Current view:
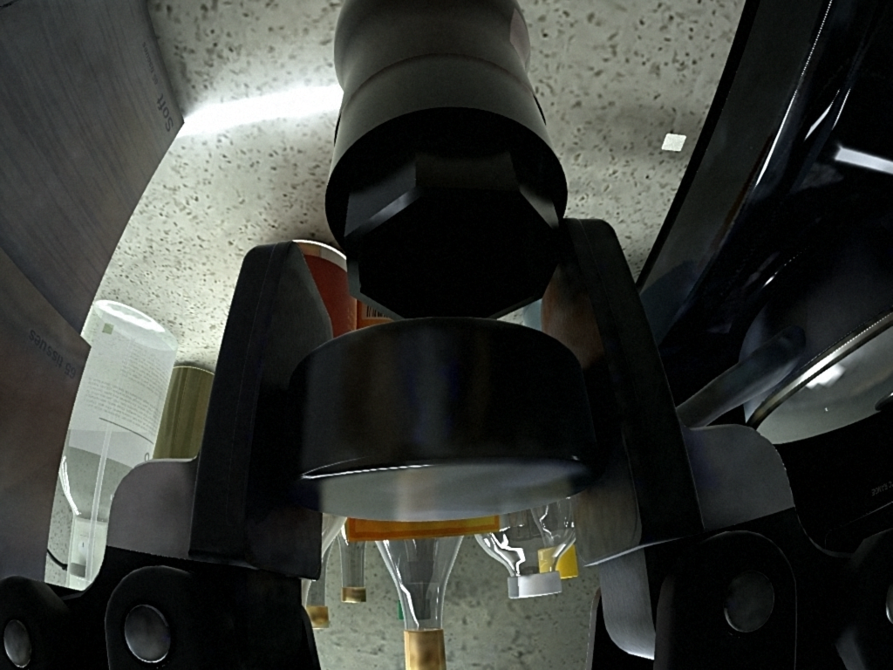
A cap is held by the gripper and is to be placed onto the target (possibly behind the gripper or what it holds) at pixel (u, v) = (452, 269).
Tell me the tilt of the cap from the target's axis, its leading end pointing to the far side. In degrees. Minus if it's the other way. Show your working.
If it were straight, the cap would be seen about 65° from end-on
It's seen about 66° from end-on
Its tail end leans 66 - 65 = 1° to the far side, so its leading end points to the near side
Answer: -1

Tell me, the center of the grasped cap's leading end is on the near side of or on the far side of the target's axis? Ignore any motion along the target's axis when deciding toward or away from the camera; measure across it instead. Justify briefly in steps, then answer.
Leading end at [436, 391], target at [452, 269]
Gap along the axis ≈ 13.5 mm
Pushed straight on, it lands at [430, 294]
Its miss has a component of 23.3 px to the far side
Scale that way ≈ 5.02 px/mm
Offset = 23.3 / 5.02 = 4.6 mm
Answer: far side

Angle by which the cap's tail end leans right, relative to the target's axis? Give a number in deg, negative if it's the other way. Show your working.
Leading end at [436, 391]
10 mm back along its center line: [441, 479]
If it were straight, that would be at [441, 478]
The difference has a component of 0.2 px left
At about 9.66 px/mm, that's 0.2 / 9.66 = 0.0 mm
Its tail end leans asin(0.0 / 10) = 0° that way
Answer: 0

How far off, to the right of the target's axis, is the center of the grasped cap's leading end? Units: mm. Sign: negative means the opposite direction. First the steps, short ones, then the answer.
Leading end at [436, 391], target at [452, 269]
Gap along the axis ≈ 13.5 mm
Pushed straight on, it lands at [430, 294]
Its miss has a component of 23.5 px left
Scale that way ≈ 8.12 px/mm
Offset = 23.5 / 8.12 = 2.9 mm
Answer: -2.9
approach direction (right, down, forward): [-0.06, -0.85, 0.52]
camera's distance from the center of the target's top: 5.4 cm
